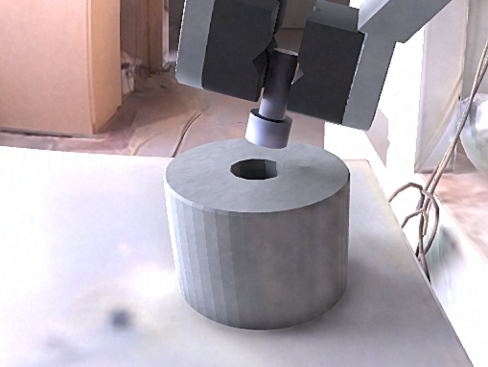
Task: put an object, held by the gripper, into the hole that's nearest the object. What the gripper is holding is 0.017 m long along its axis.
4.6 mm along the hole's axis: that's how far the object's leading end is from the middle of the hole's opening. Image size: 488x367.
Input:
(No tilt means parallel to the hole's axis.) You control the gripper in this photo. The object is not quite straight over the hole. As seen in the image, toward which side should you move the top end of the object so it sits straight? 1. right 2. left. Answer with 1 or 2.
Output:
2
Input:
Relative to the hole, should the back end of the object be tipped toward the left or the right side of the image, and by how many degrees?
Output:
Toward the left side, 12.5 degrees
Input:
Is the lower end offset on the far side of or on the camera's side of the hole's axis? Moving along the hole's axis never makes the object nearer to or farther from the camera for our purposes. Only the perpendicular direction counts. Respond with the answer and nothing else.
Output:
far side
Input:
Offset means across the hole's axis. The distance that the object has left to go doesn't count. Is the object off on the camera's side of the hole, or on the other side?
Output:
the other side
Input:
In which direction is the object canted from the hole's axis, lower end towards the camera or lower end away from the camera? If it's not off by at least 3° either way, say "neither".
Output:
neither
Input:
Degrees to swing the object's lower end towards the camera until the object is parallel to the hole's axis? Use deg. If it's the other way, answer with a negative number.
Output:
-0.9
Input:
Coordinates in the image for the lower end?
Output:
(266, 140)
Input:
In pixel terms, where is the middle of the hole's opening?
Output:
(256, 168)
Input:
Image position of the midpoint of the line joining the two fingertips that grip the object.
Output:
(275, 101)
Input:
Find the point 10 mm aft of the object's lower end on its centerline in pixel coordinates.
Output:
(277, 88)
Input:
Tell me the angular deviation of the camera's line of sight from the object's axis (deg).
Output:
71.6
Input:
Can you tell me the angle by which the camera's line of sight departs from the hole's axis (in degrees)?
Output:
66.7
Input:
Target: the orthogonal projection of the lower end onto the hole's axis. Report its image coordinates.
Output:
(255, 145)
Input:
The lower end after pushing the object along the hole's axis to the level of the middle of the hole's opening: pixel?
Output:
(266, 163)
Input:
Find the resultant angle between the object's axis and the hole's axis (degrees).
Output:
12.6
